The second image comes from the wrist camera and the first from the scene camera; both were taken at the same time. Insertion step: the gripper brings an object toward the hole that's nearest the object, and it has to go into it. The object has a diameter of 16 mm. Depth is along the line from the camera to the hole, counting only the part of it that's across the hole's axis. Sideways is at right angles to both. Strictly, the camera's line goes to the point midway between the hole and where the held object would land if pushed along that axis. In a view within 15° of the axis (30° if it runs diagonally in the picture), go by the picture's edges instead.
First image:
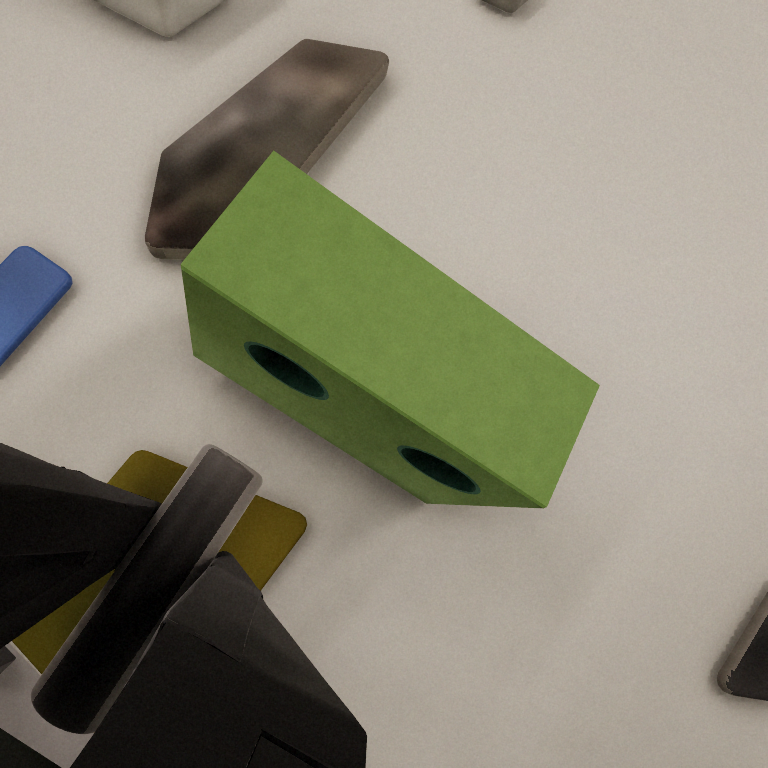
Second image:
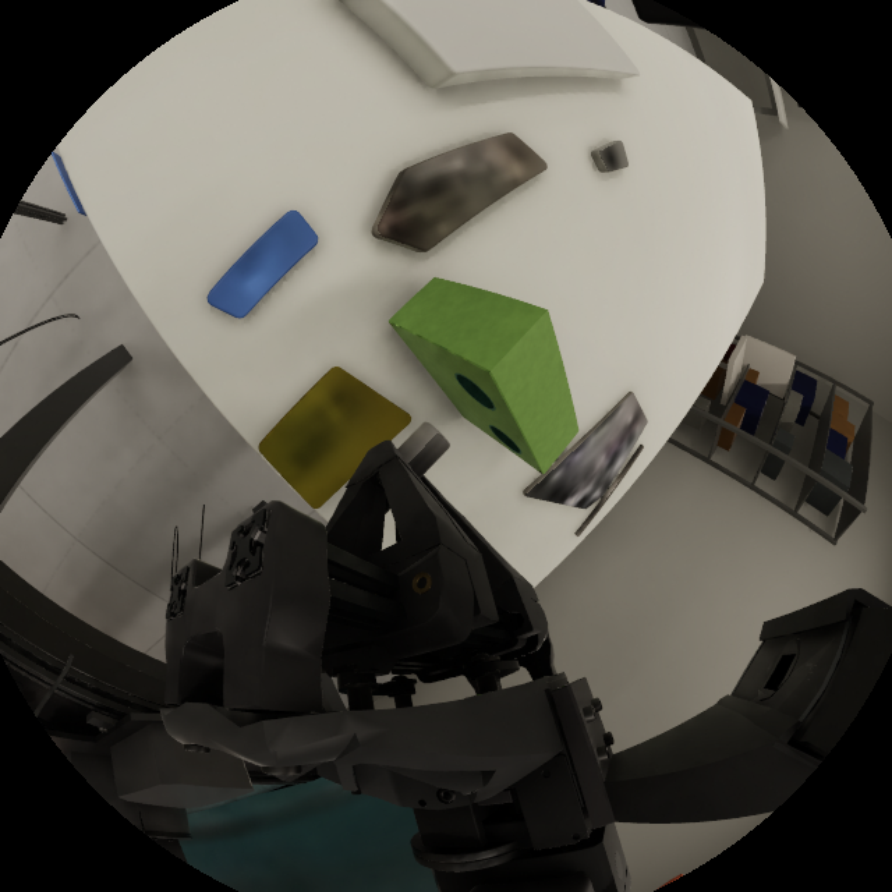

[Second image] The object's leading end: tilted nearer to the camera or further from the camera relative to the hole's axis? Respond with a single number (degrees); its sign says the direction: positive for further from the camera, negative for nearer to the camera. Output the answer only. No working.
-1

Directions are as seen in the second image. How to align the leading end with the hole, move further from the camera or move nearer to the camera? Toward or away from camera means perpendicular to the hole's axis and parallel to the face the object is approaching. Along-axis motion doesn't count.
nearer

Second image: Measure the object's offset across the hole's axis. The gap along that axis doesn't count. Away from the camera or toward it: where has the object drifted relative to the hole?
Away from it
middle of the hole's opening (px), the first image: (286, 372)
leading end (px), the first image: (236, 459)
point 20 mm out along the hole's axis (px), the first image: (239, 441)
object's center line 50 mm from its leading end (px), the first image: (94, 669)
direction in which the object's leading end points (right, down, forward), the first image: [0.50, -0.82, 0.29]
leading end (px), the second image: (439, 432)
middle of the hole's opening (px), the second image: (474, 392)
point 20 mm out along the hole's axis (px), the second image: (444, 425)
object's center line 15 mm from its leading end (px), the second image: (415, 456)
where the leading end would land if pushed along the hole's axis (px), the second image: (474, 393)
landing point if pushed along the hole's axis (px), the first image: (291, 376)

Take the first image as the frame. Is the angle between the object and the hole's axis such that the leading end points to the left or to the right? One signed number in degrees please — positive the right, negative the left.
0

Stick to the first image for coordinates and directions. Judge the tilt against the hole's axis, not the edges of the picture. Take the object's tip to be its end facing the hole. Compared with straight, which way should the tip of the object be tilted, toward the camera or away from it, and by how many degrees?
Away from the camera, 2°

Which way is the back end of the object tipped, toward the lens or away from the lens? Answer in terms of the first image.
Away from the lens
